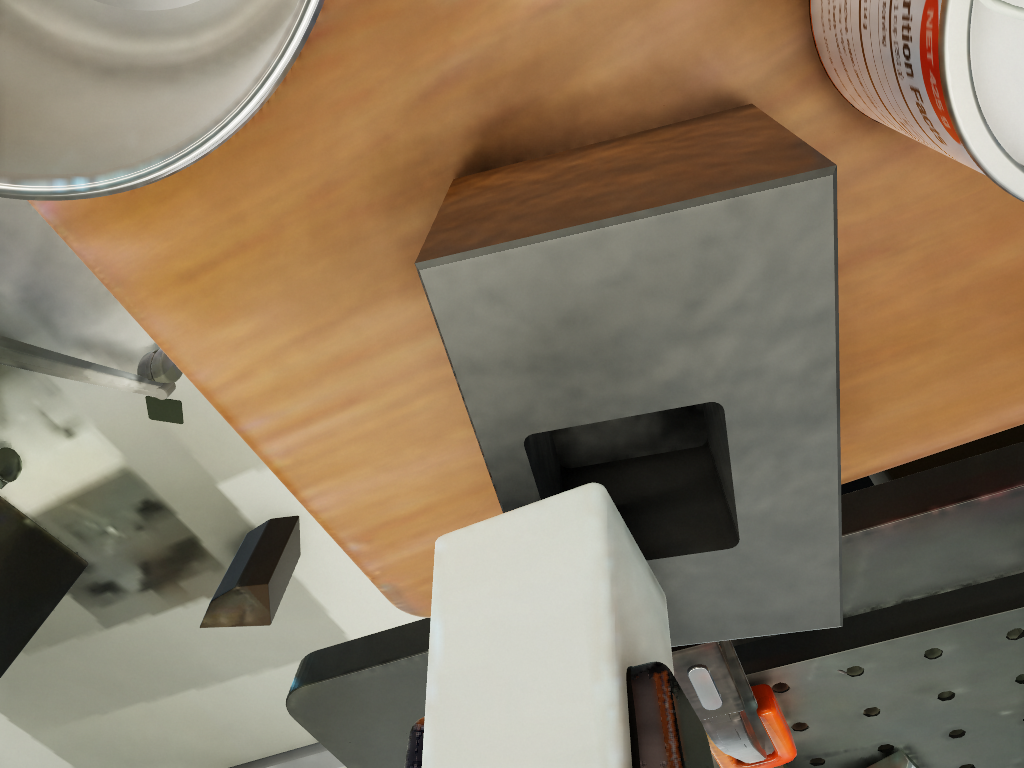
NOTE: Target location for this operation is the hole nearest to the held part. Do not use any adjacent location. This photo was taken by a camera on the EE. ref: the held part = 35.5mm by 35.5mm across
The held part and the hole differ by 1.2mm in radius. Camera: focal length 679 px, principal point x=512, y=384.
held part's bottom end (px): x=552, y=567
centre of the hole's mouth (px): x=635, y=494
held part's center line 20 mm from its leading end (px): x=555, y=654
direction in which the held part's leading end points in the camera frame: [0.03, -0.54, 0.84]
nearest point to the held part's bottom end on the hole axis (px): x=640, y=526
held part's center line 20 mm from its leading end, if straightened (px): x=552, y=653
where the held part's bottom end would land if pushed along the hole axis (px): x=552, y=534

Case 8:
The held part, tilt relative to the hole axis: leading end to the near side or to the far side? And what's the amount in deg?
1° to the near side

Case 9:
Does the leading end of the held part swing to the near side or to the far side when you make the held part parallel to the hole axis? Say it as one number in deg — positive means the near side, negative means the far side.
-1

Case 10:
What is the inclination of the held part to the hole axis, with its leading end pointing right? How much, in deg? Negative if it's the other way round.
-1

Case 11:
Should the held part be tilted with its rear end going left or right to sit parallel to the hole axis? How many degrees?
1° left

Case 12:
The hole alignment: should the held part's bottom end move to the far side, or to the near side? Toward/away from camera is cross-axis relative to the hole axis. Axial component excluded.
near side

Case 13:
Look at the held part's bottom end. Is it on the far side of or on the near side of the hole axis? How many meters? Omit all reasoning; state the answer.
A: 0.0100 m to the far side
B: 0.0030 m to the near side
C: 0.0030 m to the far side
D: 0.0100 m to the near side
A

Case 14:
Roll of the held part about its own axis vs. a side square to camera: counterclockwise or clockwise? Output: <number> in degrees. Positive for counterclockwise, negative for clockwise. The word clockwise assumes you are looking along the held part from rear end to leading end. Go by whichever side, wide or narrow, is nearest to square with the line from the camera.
+24

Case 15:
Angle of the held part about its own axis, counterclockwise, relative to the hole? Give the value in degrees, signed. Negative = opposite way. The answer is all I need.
+12

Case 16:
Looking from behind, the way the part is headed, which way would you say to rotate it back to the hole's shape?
Clockwise.
